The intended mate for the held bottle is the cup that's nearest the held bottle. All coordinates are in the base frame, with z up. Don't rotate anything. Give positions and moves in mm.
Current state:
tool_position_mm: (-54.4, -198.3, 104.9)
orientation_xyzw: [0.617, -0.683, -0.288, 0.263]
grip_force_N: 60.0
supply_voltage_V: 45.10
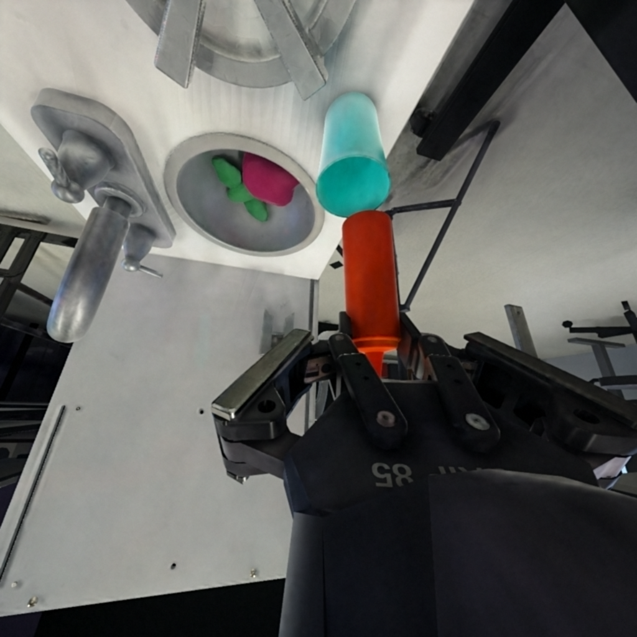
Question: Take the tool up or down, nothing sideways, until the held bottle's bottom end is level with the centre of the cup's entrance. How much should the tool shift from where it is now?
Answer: (0.0, 0.0, -6.2)
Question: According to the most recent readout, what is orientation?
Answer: [0.617, -0.683, -0.288, 0.263]
